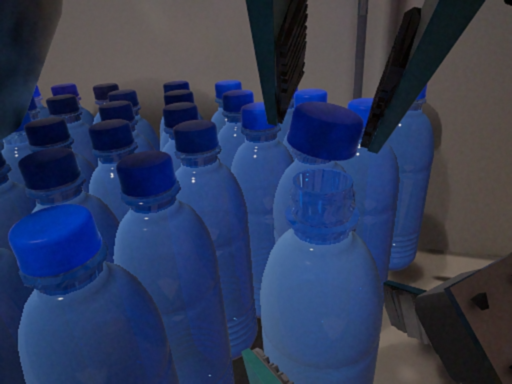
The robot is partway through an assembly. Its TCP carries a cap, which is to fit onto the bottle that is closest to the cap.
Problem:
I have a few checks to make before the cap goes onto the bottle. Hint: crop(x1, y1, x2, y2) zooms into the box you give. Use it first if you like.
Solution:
crop(250, 90, 370, 210)
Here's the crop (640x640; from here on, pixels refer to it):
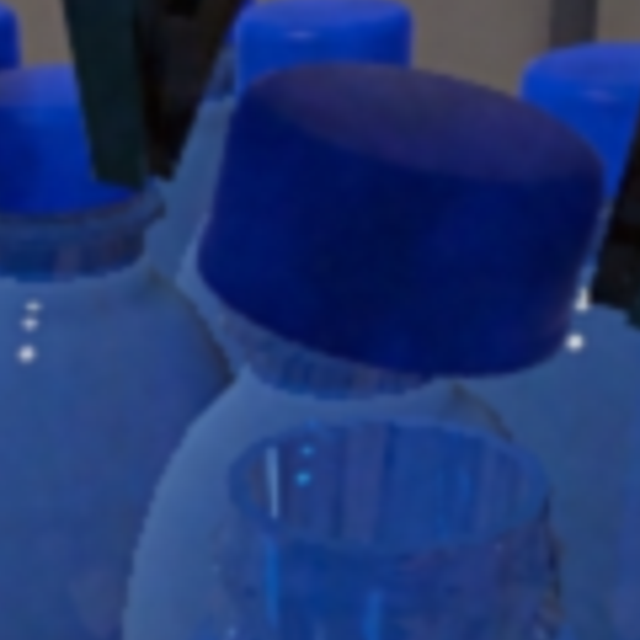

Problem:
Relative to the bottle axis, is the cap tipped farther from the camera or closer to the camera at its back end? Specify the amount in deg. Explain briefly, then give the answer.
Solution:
If it were straight, the cap would be seen about 70° from end-on
It's seen about 68° from end-on
Its back end leans 70 - 68 = 2° closer to the camera, so its bottom points farther from the camera
Answer: 2° closer

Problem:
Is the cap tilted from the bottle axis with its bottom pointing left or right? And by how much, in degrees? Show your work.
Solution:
Bottom at (379, 290)
10 mm back along its center line: (411, 169)
If it were straight, that would be at (382, 165)
The difference has a component of 29.7 px right
At about 13.49 px/mm, that's 29.7 / 13.49 = 2.2 mm
Its back end leans asin(2.2 / 10) = 13° that way, so its bottom points left
Answer: 13° left

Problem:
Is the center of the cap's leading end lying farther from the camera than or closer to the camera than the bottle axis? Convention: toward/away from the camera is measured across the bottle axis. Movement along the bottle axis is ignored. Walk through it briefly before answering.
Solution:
Bottom at (379, 290), bottle at (386, 478)
Gap along the axis ≈ 11.3 mm
Pushed straight on, it lands at (376, 422)
Its miss has a component of 55.7 px farther from the camera
Scale that way ≈ 5.35 px/mm
Offset = 55.7 / 5.35 = 10.4 mm
Answer: farther
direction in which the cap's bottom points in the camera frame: [-0.15, 0.84, 0.52]
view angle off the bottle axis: 64°
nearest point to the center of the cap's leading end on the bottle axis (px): (389, 339)
